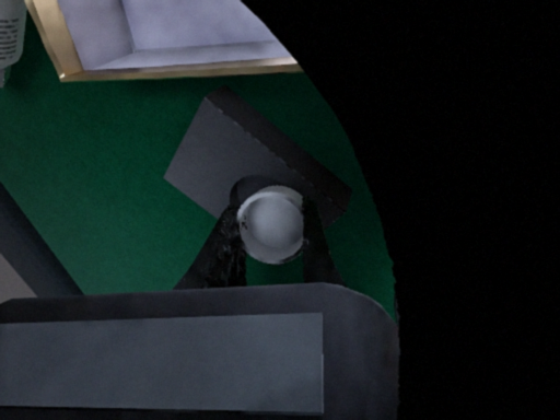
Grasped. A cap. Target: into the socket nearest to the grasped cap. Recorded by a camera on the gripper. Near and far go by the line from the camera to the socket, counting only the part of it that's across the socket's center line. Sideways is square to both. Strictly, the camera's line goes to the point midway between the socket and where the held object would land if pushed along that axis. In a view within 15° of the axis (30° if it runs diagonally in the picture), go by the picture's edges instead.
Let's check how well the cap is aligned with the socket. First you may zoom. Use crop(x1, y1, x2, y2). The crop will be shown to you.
crop(160, 100, 380, 320)
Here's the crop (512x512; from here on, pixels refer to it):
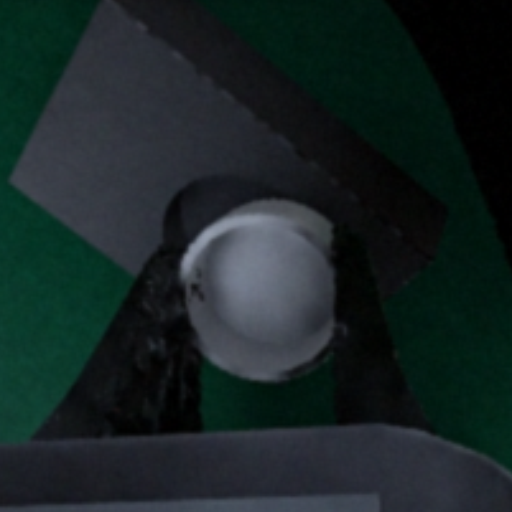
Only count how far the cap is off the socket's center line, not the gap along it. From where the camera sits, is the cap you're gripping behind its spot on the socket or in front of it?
In front
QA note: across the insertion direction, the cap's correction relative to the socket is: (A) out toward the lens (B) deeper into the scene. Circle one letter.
B
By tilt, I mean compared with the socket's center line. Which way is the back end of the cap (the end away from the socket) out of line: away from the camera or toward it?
Toward it
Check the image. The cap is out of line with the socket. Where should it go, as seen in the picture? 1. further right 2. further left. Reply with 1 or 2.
2
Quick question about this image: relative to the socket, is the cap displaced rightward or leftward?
It's displaced rightward.
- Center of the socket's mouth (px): [243, 252]
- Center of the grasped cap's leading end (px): [276, 274]
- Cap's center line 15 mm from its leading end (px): [261, 299]
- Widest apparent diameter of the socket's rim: 177 px
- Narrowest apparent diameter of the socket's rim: 132 px
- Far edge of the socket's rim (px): [212, 306]
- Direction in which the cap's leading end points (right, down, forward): [0.17, -0.26, 0.95]
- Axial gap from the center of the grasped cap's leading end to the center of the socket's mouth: 7 mm
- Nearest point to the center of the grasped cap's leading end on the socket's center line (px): [229, 273]
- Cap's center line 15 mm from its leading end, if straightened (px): [249, 323]
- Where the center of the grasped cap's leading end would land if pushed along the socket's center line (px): [288, 253]
